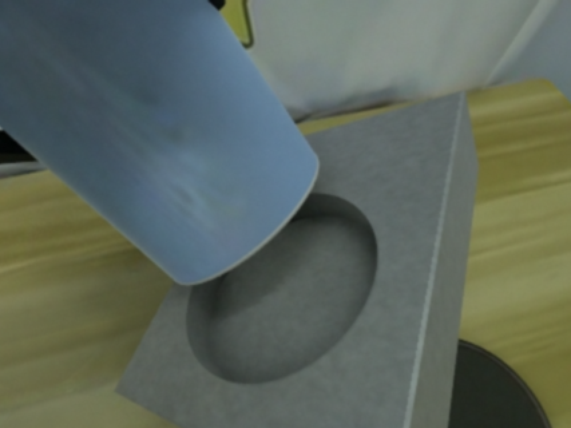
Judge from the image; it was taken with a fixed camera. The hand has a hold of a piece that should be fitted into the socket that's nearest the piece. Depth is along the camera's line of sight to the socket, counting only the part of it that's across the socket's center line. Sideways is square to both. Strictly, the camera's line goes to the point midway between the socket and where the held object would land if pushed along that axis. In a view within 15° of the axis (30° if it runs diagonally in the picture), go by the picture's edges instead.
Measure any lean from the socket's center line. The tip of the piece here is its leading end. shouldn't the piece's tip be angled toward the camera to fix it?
no
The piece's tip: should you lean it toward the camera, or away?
away
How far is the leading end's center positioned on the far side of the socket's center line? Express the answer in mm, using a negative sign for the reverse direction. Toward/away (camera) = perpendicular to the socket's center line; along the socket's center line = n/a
+32
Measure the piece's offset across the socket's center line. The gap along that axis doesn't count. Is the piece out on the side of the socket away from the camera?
Yes
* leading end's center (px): (240, 214)
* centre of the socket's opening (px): (268, 274)
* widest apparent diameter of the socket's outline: 221 px
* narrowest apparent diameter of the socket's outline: 154 px
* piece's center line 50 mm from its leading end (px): (156, 119)
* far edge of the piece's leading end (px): (221, 197)
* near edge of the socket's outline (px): (331, 347)
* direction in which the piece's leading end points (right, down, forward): [0.61, 0.65, 0.45]
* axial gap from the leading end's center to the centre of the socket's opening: 8 mm
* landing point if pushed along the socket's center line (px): (250, 225)
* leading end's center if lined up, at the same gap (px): (256, 262)
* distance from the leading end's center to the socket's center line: 33 mm
